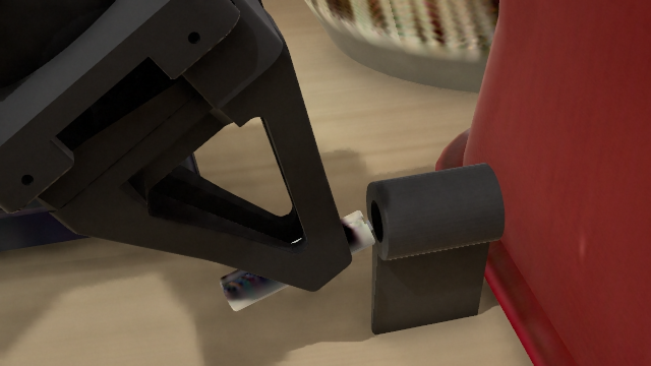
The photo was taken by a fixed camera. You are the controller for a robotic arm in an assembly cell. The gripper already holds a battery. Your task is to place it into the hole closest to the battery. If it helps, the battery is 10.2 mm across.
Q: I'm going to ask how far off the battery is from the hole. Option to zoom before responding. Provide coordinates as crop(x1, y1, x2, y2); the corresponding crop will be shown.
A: crop(310, 160, 420, 270)
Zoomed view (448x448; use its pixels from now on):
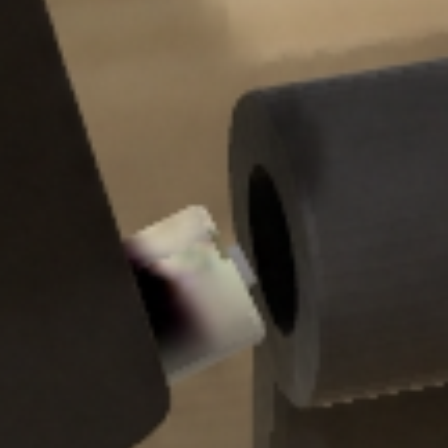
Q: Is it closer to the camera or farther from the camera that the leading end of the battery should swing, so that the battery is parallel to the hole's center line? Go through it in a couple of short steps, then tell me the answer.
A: If it were straight, the battery would be seen about 77° from end-on
It's seen about 88° from end-on
Its back end leans 88 - 77 = 11° farther from the camera, so its leading end points closer to the camera
=> farther
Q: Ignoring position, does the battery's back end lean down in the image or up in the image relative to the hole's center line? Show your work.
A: Leading end at (247, 262)
10 mm back along its center line: (114, 327)
If it were straight, that would be at (104, 288)
The difference has a component of 41.0 px down in the image
At about 14.79 px/mm, that's 41.0 / 14.79 = 2.8 mm
Its back end leans asin(2.8 / 10) = 16° that way, so its leading end points up in the image
=> down
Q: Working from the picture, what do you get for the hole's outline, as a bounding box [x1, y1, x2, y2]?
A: [248, 164, 297, 336]
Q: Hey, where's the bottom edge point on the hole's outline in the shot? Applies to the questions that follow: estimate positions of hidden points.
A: (288, 337)
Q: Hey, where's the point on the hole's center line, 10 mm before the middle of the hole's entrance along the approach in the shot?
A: (130, 275)
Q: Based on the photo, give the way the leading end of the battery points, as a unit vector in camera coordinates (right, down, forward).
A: [0.90, -0.44, 0.01]
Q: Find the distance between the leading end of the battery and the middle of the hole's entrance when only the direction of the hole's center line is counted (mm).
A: 2.4
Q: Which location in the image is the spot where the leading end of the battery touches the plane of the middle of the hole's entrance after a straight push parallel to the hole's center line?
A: (282, 256)
